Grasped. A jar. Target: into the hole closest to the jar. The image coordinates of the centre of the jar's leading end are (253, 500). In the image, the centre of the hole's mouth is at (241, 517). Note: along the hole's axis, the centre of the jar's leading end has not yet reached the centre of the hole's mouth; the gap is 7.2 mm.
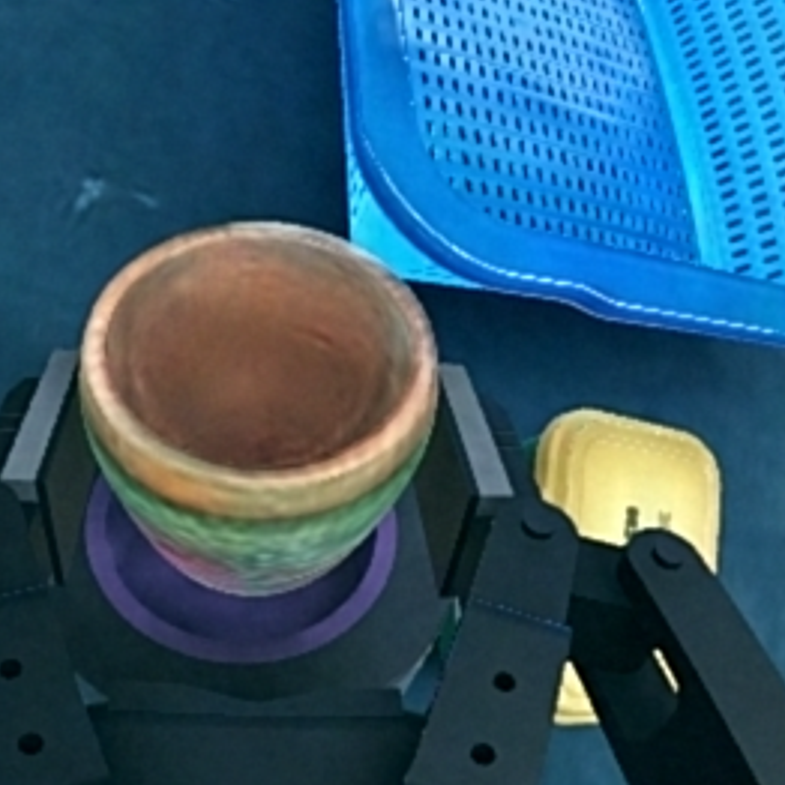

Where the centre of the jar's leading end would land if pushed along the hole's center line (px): (252, 519)
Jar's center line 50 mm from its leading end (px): (260, 343)
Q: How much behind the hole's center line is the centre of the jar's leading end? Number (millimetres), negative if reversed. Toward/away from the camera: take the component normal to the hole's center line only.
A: 0
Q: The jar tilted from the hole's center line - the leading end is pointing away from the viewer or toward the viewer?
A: Away
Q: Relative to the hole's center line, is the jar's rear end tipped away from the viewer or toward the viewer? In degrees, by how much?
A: Toward, 5 degrees
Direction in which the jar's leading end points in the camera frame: [-0.01, 0.62, 0.78]
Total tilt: 5 degrees
